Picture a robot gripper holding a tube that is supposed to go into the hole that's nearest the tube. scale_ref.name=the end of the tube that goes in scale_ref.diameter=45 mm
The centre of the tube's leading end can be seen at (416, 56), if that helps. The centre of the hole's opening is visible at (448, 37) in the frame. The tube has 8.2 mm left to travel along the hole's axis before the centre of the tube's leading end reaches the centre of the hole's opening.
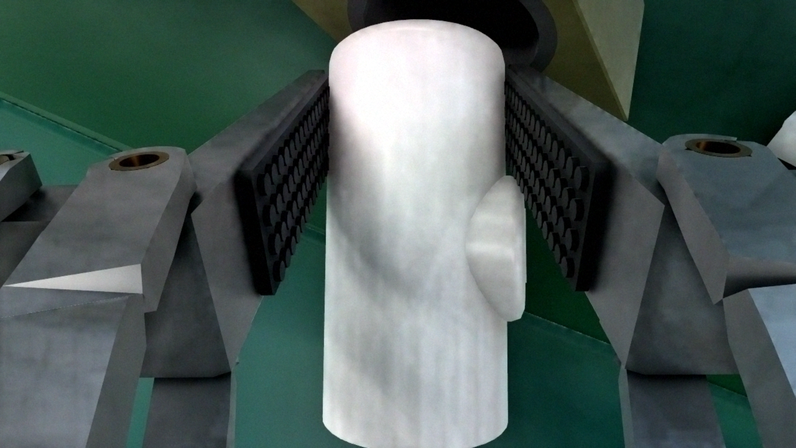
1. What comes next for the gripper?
Swing the tube's back end 13.8° left and 8.5° to the near side, pivoting on its leading end. Move the tube 7 mm right. Then push it straight in.
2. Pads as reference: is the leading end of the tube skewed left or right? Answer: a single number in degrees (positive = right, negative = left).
1.3
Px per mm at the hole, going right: 3.8
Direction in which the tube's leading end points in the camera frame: [0.01, -1.00, 0.07]
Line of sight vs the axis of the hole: 55.1°
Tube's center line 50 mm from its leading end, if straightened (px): (368, 239)
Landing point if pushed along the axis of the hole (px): (423, 30)
